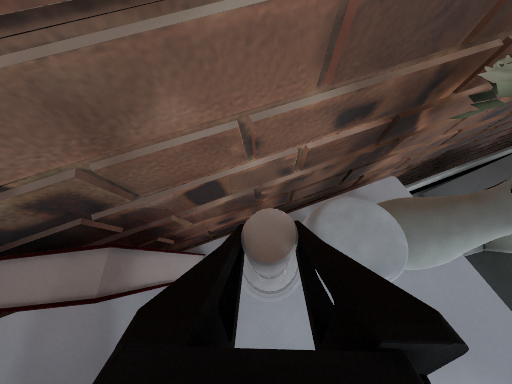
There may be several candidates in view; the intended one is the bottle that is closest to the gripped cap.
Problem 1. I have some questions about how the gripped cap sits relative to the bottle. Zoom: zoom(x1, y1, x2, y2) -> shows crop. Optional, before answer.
zoom(220, 180, 320, 280)
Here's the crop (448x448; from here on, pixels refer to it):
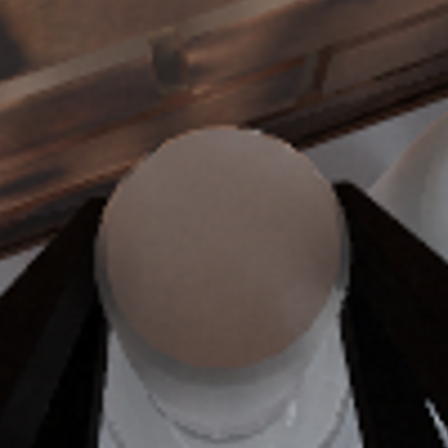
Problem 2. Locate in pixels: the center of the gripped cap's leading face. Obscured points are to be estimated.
(219, 297)
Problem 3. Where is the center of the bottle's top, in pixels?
(220, 336)
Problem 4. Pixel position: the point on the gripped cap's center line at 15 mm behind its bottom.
(220, 270)
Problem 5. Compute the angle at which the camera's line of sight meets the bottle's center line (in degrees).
2
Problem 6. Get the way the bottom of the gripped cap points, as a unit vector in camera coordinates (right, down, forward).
[0.06, 0.56, 0.82]
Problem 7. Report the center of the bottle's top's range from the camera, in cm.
13.3 cm
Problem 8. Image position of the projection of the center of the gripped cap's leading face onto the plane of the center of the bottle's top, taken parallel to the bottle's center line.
(219, 301)
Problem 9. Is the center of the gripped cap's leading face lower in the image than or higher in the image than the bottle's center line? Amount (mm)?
6 mm higher
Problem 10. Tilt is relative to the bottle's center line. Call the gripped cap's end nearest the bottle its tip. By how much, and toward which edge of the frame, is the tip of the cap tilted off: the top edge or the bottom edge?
10° toward the bottom edge
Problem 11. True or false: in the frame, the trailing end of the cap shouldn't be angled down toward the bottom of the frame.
False
